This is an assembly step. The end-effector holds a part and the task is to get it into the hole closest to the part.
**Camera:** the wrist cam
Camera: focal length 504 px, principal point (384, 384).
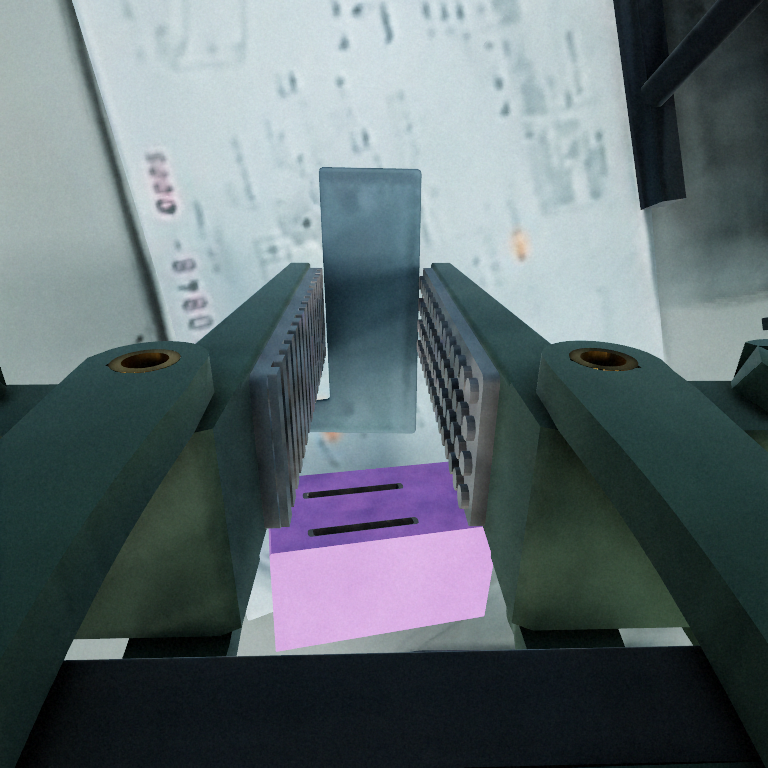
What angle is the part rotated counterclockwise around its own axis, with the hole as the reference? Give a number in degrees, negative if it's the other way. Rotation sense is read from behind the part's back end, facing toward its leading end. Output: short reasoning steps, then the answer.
Across its leading end, its midline runs from (308, 431) to (414, 434)
Matched to the hole, that would run from (308, 436) to (412, 429)
So it's rolled about 13° clockwise
Answer: -13
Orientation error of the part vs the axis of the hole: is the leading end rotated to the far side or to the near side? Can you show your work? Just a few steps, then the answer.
If it were straight, the part would be seen about 60° from end-on
It's seen about 64° from end-on
Its back end leans 64 - 60 = 4° to the far side, so its leading end points to the near side
Answer: near side
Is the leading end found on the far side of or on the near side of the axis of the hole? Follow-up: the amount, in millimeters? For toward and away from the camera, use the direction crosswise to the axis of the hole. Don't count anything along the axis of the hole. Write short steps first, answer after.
Leading end at (361, 432), hole at (364, 526)
Gap along the axis ≈ 32.7 mm
Pushed straight in, it lands at (358, 530)
Its miss has a component of 3.6 px to the near side
Scale that way ≈ 2.29 px/mm
Offset = 3.6 / 2.29 = 1.6 mm
Answer: near side, 1.6 mm
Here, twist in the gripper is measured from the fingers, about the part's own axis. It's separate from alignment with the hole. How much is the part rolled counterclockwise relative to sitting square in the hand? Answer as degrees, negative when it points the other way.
-1
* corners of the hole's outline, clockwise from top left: (312, 529), (411, 517), (414, 523), (313, 536)
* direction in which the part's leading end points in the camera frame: [-0.04, 0.94, 0.34]
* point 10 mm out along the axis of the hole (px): (365, 498)
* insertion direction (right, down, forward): [-0.04, 0.91, 0.41]
